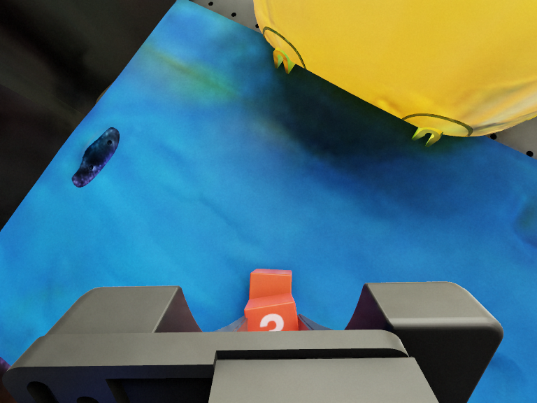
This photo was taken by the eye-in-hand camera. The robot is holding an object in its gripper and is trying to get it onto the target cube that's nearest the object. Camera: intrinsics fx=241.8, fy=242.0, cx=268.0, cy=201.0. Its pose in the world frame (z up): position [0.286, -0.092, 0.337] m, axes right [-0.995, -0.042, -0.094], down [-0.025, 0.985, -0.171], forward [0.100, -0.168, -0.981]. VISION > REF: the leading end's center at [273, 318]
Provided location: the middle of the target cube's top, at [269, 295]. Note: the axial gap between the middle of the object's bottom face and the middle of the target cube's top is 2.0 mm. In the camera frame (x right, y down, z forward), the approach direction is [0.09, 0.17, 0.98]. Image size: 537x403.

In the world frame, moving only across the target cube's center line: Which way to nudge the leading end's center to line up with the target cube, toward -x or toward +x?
+x

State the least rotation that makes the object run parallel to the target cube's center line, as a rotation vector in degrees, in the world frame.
[-2, 4, 0]

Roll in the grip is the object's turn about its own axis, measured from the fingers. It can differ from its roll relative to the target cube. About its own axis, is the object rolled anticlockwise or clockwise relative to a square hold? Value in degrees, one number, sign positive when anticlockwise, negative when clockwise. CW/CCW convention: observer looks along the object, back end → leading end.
7.9

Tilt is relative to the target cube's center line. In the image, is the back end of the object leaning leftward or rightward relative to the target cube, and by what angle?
Rightward, 4.5°

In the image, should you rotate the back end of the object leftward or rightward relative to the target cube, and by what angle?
Leftward, 4.5°

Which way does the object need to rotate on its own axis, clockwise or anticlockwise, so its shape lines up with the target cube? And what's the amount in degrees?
11.4 degrees clockwise

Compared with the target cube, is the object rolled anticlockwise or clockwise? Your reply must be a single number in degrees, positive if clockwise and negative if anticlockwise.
-11.4

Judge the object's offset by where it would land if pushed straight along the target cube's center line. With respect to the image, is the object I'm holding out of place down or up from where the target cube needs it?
down

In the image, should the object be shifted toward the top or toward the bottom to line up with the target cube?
Toward the top

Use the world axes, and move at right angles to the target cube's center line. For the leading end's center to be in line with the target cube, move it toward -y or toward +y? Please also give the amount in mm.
14.2 mm -y

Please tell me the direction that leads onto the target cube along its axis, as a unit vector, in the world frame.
[0.00, 0.00, -1.00]

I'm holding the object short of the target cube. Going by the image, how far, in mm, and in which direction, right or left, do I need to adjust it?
2.4 mm, left

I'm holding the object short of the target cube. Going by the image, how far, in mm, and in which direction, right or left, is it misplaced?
2.4 mm, right
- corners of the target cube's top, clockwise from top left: [249, 272], [291, 274], [290, 320], [247, 317]
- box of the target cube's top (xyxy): [247, 272, 291, 320]
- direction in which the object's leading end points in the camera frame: [0.02, 0.20, 0.98]
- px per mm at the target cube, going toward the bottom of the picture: 1.5
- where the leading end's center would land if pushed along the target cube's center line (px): [273, 317]
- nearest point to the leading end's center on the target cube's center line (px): [269, 296]
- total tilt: 4.8 degrees
